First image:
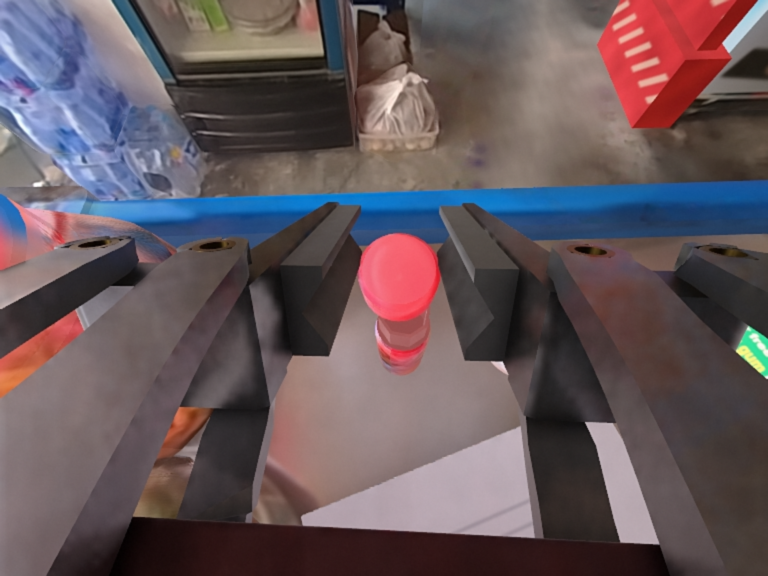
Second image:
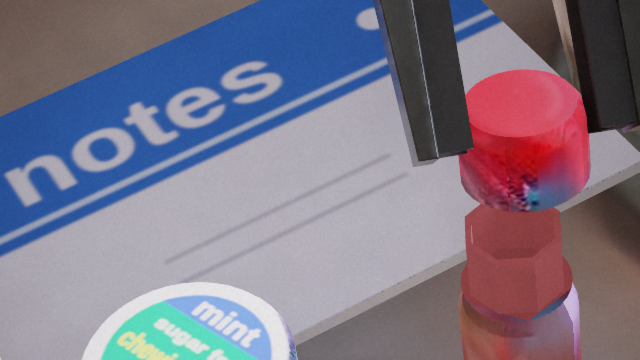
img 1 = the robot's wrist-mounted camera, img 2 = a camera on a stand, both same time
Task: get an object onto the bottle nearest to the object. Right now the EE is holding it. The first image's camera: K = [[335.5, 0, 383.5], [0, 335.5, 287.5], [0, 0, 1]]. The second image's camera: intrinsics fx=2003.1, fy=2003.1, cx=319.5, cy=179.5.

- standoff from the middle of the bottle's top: 21.0 mm
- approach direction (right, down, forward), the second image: [0.12, 0.70, 0.70]
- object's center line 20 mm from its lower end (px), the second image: [519, 100]
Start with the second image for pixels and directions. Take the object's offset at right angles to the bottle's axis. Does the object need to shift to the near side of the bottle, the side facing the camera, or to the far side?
far
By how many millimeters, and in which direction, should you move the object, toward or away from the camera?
3.4 mm away from the camera
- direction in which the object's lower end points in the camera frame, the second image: [0.12, 0.78, 0.61]
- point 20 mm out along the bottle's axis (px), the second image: [508, 166]
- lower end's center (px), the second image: [525, 172]
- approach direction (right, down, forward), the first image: [0.02, 0.40, 0.92]
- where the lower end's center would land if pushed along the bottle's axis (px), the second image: [529, 237]
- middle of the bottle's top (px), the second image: [512, 227]
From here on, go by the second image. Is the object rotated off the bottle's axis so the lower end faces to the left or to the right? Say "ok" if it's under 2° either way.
ok
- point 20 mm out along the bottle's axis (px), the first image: [406, 295]
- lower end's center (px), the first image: [398, 285]
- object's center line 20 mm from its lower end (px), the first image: [399, 267]
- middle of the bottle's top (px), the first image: [404, 312]
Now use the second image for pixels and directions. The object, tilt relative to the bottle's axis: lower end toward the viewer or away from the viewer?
toward
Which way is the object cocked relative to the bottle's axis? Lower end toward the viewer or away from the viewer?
toward
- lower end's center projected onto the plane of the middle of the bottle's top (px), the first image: [397, 303]
